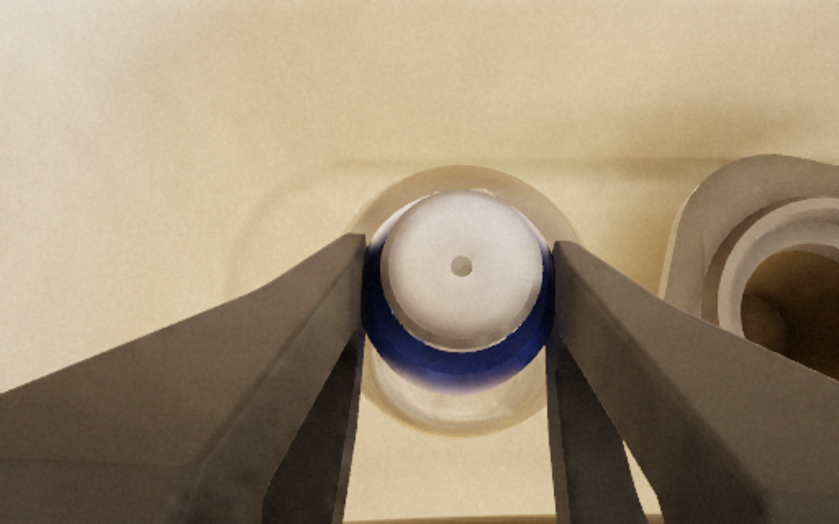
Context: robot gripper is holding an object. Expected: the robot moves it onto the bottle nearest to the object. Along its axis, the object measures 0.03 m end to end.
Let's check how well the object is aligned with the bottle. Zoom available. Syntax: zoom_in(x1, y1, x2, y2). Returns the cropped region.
zoom_in(180, 80, 600, 500)
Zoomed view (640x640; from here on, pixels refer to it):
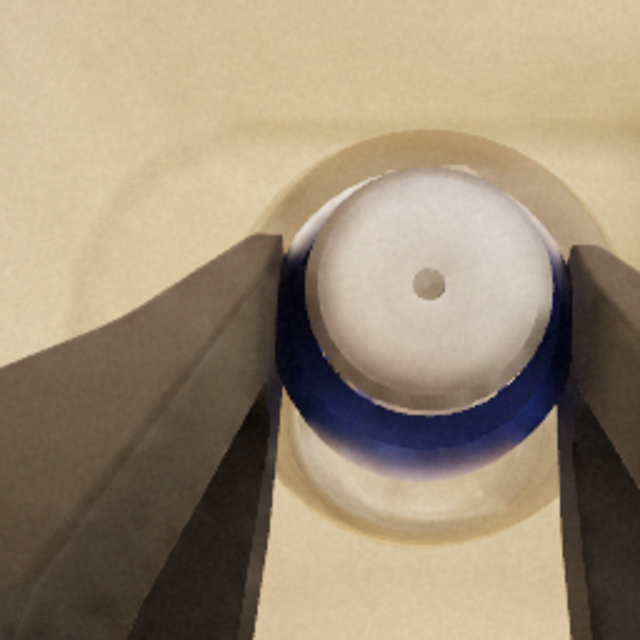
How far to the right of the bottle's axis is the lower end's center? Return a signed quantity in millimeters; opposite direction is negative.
-2
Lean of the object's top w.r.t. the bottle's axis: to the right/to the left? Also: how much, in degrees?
1° right
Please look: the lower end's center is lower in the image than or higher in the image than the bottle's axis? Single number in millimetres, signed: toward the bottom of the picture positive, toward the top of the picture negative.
10
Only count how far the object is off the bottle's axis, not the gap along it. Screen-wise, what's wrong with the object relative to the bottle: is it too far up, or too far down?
It's too far down on the screen.
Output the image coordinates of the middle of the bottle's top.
(434, 259)
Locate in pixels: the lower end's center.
(420, 340)
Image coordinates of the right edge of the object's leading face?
(561, 340)
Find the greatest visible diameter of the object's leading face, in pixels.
281
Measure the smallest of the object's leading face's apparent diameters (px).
276
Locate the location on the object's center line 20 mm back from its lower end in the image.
(425, 306)
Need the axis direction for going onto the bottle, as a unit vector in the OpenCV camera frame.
[0.03, 0.18, 0.98]
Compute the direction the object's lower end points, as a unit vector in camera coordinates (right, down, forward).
[0.02, 0.18, 0.98]
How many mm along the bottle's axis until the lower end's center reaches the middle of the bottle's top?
Hard to tell when looking along the axis: roughly 6 to 22 mm. A look from the side would settle it.
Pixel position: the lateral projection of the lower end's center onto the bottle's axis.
(436, 234)
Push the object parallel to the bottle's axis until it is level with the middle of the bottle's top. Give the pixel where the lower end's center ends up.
(419, 357)
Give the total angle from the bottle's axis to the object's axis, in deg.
1
